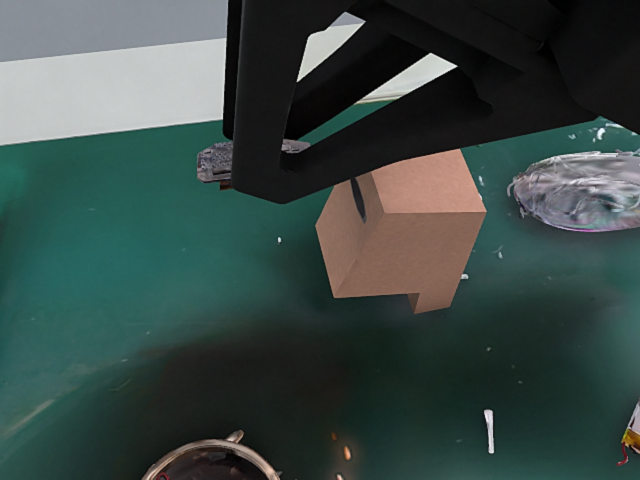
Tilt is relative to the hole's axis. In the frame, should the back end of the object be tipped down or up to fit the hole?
up
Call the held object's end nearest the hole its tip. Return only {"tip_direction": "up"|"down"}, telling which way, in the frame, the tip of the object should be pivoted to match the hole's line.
{"tip_direction": "down"}
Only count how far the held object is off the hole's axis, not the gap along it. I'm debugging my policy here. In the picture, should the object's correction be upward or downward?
Downward
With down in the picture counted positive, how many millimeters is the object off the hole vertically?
-11.2 mm
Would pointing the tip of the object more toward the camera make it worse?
Yes
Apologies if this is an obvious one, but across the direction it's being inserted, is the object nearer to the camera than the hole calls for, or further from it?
nearer
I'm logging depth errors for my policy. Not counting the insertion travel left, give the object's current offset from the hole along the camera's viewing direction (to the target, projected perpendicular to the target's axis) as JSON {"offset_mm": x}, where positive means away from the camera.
{"offset_mm": -8.0}
